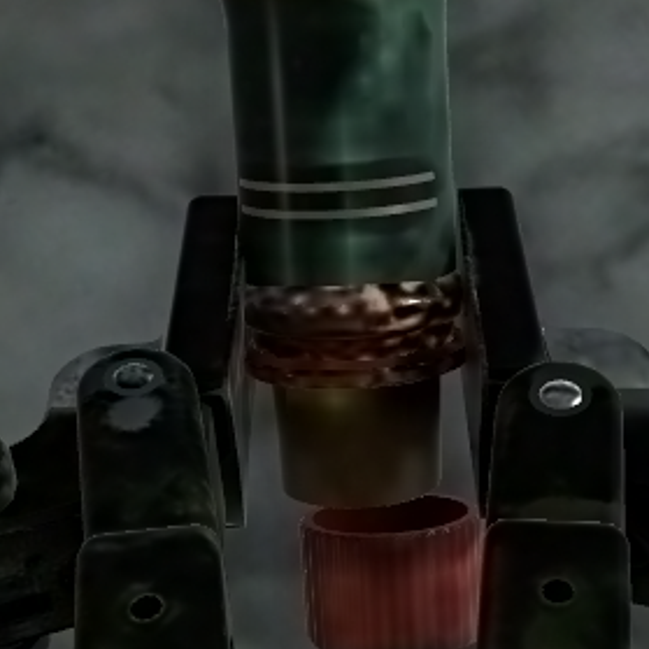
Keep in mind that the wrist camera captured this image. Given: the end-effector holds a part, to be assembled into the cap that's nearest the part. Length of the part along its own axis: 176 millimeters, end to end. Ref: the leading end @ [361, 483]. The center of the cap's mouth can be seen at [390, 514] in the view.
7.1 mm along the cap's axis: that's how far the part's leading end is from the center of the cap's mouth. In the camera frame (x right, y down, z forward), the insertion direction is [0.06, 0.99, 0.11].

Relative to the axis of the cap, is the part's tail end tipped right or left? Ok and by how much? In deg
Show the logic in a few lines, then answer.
Leading end at [361, 483]
50 mm back along its center line: [338, 62]
If it were straight, that would be at [336, 62]
The difference has a component of 2.5 px right
At about 8.73 px/mm, that's 2.5 / 8.73 = 0.3 mm
Its tail end leans asin(0.3 / 50) = 0° that way
So: 0°

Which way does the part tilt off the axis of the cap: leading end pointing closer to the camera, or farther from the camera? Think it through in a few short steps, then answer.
If it were straight, the part would be seen about 77° from end-on
It's seen about 71° from end-on
Its tail end leans 77 - 71 = 6° closer to the camera, so its leading end points farther from the camera
So: farther

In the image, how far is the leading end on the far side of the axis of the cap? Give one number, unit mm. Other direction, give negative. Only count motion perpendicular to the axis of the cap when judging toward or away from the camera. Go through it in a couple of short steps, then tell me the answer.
Leading end at [361, 483], cap at [390, 514]
Gap along the axis ≈ 7.1 mm
Pushed straight in, it lands at [365, 540]
Its miss has a component of 24.9 px closer to the camera
Scale that way ≈ 2.08 px/mm
Offset = 24.9 / 2.08 = 12.0 mm
So: -12.0
